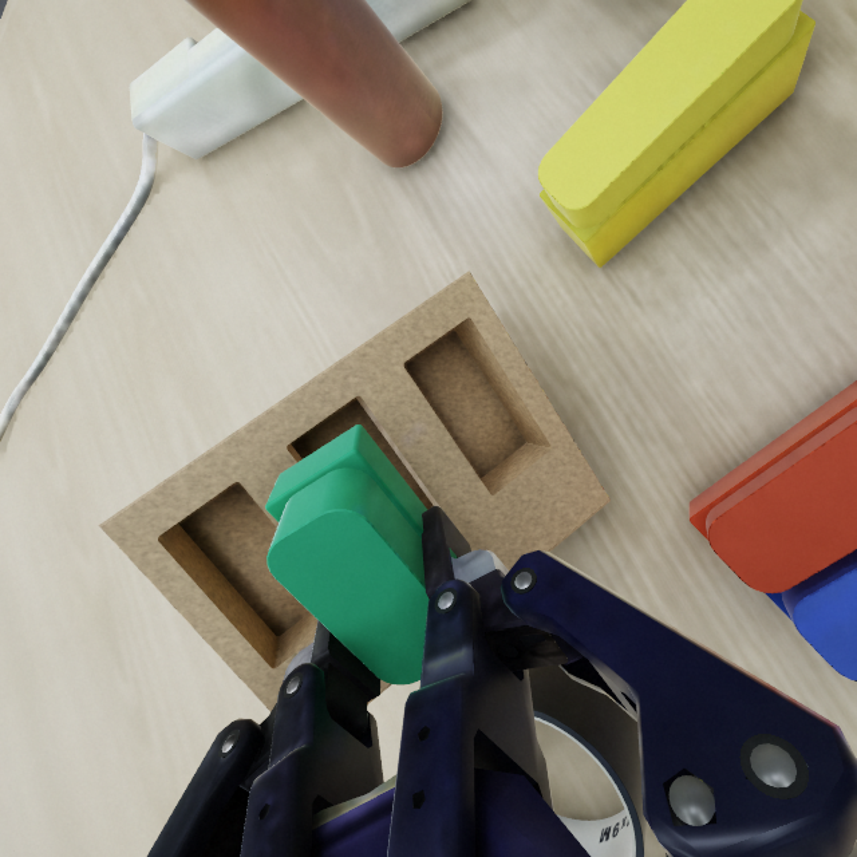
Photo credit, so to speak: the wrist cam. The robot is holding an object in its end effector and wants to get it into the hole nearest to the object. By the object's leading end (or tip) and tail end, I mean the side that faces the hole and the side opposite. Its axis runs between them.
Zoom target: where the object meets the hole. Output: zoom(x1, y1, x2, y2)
zoom(210, 340, 570, 700)
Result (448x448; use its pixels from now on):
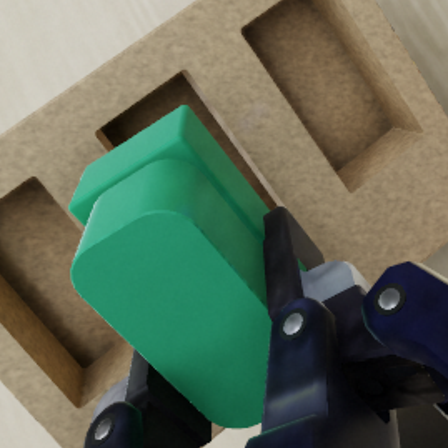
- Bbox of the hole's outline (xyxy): [92, 67, 303, 297]

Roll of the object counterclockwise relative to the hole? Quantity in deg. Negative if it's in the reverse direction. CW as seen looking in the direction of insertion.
1

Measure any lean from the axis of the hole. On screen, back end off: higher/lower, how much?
Lower, 19°

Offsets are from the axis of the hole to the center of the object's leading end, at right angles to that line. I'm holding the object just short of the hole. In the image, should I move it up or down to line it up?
up

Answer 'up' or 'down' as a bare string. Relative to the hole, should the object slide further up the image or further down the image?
up
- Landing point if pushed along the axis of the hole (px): [197, 204]

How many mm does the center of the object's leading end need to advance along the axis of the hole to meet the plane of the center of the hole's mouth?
Can't tell exactly from nearly end-on: roughly 11 to 30 mm. A side view would settle it.

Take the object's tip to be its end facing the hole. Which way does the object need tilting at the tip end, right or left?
Left

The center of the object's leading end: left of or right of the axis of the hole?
Left

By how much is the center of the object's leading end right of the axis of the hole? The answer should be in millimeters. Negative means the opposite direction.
-1.8
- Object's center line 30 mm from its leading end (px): [204, 302]
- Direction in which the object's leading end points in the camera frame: [-0.08, -0.40, 0.91]
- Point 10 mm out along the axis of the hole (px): [208, 192]
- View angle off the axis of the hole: 14°
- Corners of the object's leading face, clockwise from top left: [82, 168], [186, 102], [318, 271], [225, 323]
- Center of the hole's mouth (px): [203, 185]
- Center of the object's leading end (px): [207, 223]
